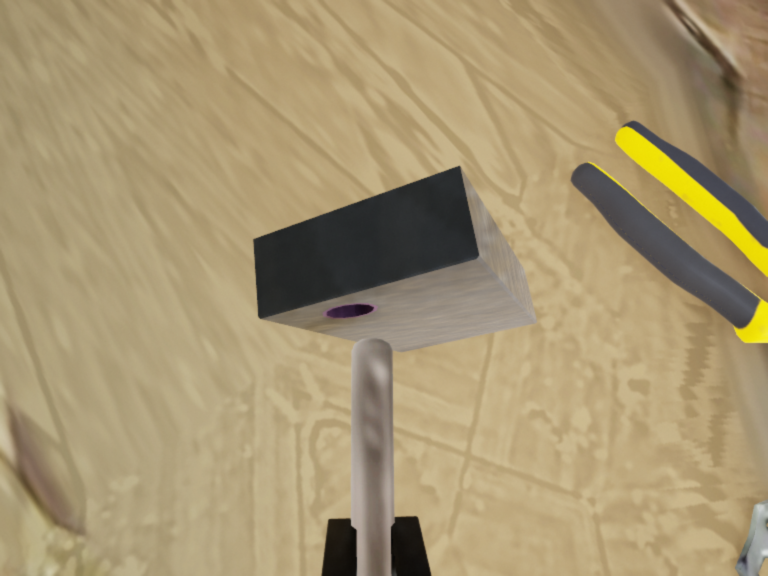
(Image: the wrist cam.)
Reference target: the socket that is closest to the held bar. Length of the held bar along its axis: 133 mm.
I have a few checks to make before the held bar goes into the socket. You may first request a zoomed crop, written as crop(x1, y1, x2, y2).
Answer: crop(260, 280, 470, 490)
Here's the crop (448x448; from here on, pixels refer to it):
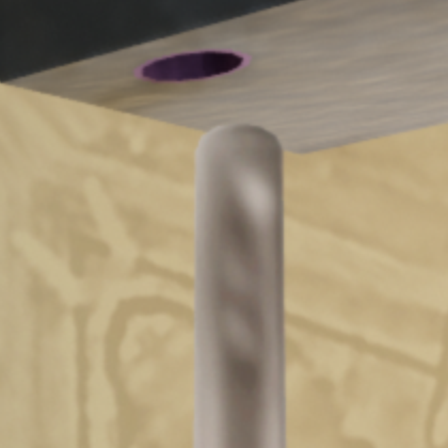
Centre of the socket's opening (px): (192, 66)
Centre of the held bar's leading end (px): (237, 123)
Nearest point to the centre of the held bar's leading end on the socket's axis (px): (199, 125)
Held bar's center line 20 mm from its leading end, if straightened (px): (257, 270)
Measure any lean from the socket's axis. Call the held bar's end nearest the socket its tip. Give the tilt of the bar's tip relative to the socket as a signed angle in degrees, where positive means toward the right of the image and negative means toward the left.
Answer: +7°
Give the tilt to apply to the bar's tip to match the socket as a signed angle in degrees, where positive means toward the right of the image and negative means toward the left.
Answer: -7°
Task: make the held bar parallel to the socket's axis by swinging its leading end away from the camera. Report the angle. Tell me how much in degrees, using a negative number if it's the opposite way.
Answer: 7
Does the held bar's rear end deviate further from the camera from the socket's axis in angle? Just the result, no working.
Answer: Yes
